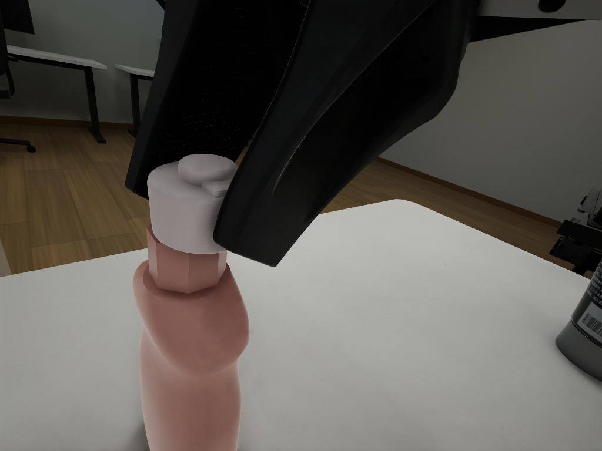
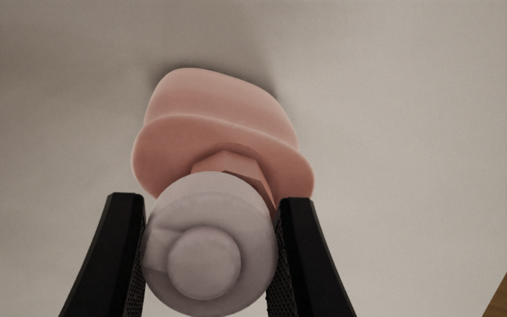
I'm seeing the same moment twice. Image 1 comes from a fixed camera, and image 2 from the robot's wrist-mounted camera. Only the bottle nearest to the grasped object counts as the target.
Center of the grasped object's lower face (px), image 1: (206, 227)
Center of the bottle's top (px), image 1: (189, 228)
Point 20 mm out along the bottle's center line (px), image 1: (190, 153)
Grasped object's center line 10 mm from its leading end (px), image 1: (206, 193)
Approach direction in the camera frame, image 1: [-0.19, 0.88, 0.44]
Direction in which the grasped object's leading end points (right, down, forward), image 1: [-0.16, 0.86, 0.48]
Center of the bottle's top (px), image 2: (229, 215)
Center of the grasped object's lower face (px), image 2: (210, 227)
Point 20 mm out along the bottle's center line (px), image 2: (233, 265)
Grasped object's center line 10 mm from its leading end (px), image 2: (209, 248)
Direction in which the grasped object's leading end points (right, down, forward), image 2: [-0.08, -0.27, 0.96]
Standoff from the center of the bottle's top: 1 mm
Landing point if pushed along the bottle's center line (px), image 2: (210, 225)
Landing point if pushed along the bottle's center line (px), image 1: (206, 231)

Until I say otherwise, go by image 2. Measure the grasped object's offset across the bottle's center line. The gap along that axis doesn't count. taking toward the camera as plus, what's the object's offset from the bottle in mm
-2 mm

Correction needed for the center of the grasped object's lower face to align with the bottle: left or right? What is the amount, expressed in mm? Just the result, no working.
4 mm right

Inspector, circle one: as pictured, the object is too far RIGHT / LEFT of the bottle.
Left

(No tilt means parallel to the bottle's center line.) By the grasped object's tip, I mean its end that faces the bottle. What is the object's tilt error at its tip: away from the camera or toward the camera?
The tip is off by 3.1° away from the camera.
